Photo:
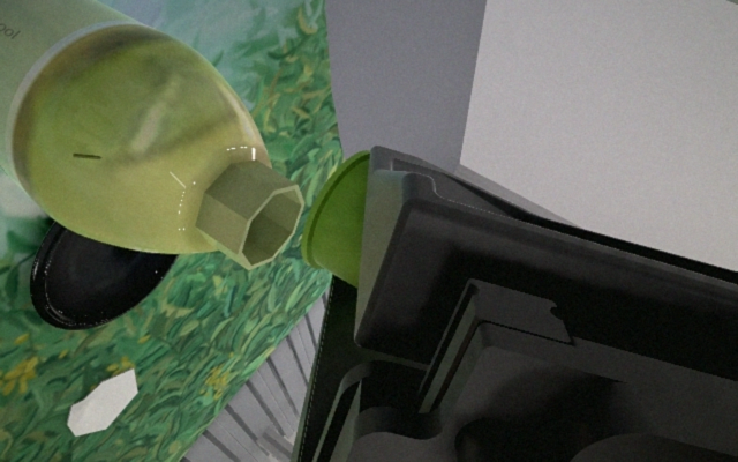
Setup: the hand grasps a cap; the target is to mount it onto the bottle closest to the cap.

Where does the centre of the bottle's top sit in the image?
(273, 227)
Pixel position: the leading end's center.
(343, 209)
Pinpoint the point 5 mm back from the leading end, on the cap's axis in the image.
(359, 218)
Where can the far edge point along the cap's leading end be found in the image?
(361, 224)
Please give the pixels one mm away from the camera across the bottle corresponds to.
1.7
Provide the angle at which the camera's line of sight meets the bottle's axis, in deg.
62.7 deg
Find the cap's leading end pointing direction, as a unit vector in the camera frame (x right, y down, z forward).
[-0.81, -0.47, 0.34]
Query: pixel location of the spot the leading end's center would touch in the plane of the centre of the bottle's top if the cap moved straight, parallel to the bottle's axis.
(290, 178)
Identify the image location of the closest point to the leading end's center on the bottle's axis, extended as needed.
(323, 260)
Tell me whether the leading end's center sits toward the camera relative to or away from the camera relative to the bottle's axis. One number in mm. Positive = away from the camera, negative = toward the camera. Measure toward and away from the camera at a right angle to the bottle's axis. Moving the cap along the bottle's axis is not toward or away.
-6.7
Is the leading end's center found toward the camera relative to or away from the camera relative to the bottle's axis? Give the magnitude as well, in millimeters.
Toward, 6.7 mm
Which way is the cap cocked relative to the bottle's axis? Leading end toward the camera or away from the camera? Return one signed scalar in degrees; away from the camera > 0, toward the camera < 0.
+0.9
